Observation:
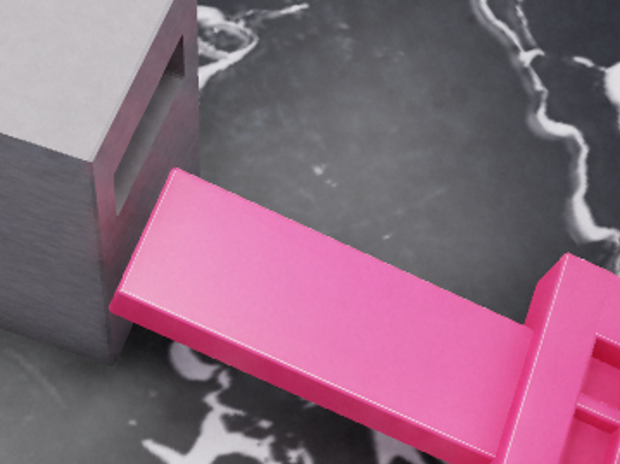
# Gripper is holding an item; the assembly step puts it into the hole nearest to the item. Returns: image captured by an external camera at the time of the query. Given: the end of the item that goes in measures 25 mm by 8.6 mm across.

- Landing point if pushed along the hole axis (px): (113, 228)
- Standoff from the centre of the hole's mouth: 4.8 mm
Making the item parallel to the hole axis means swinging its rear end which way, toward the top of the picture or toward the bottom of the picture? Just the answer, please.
Up
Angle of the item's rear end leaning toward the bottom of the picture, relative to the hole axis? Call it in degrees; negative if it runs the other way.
6
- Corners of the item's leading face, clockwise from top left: (173, 164), (116, 290), (106, 312), (163, 188)
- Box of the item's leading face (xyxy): [106, 164, 173, 312]
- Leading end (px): (140, 237)
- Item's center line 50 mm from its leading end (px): (420, 363)
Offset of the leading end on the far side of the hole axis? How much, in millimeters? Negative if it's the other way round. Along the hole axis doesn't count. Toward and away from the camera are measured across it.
-1.8
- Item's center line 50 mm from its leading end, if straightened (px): (435, 336)
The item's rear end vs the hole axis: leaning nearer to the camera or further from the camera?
Further
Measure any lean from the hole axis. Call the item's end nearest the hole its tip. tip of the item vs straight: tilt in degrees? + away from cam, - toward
-12°
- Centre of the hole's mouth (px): (150, 124)
